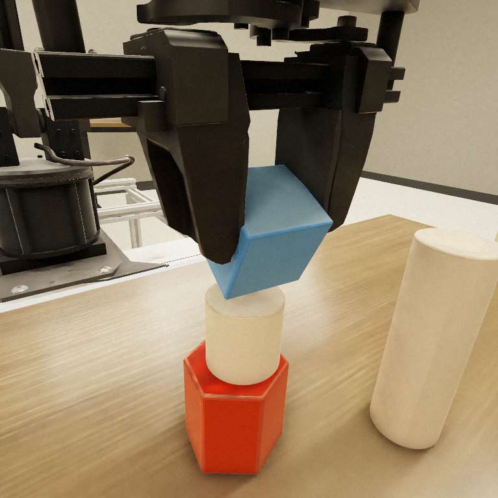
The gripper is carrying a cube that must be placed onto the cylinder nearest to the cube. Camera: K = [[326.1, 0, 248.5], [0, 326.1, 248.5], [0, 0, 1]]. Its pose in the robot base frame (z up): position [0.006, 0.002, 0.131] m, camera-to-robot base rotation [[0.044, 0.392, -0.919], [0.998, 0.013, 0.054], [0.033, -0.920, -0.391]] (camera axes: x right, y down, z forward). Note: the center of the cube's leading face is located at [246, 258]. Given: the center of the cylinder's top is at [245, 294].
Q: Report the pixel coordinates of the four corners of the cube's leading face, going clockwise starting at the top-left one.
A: [194, 236], [263, 224], [299, 280], [224, 301]
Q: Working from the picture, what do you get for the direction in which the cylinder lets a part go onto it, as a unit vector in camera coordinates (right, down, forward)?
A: [-0.03, 0.92, 0.39]
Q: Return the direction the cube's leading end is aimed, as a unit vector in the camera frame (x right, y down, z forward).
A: [-0.24, 0.65, 0.72]
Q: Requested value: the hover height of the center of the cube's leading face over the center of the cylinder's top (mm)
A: 14.3 mm
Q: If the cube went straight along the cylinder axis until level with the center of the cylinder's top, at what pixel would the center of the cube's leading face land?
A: [245, 293]
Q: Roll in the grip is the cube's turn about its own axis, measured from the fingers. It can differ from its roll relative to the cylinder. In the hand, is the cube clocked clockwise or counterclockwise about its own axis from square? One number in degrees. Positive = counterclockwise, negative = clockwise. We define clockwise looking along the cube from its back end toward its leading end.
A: -7
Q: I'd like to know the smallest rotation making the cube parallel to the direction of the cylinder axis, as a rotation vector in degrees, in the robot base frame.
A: [12, -25, 0]
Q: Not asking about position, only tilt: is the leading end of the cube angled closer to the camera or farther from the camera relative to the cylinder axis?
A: farther
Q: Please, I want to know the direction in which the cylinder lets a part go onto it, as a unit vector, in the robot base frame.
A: [0.00, 0.00, -1.00]
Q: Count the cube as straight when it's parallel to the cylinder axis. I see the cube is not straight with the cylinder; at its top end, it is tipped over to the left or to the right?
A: It is tipped to the right.
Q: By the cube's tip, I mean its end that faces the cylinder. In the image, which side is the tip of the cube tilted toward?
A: Left
